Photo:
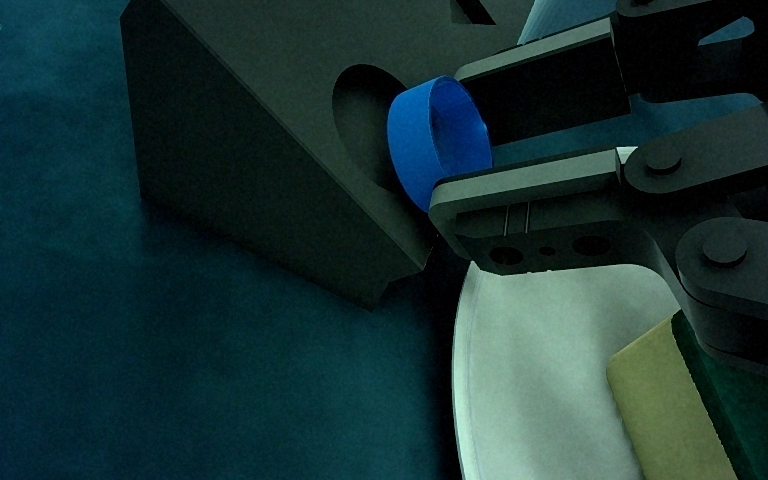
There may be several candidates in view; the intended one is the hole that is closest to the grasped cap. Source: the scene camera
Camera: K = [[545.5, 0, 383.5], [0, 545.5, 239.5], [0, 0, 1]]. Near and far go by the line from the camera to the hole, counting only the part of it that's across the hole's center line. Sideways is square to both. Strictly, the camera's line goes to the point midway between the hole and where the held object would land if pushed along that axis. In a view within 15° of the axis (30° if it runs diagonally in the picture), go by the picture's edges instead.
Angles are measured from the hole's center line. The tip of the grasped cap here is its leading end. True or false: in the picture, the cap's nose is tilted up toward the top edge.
True
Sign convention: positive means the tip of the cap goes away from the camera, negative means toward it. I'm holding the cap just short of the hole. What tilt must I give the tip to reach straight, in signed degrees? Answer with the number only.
6
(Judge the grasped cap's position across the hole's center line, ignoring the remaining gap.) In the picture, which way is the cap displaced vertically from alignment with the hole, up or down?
Down
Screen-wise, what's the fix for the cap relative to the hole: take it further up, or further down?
Take it further up on the screen.
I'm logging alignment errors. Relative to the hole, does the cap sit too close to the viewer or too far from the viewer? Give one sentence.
It sits too far from the viewer.
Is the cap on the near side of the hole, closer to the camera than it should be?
No
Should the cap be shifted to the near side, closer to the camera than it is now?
Yes
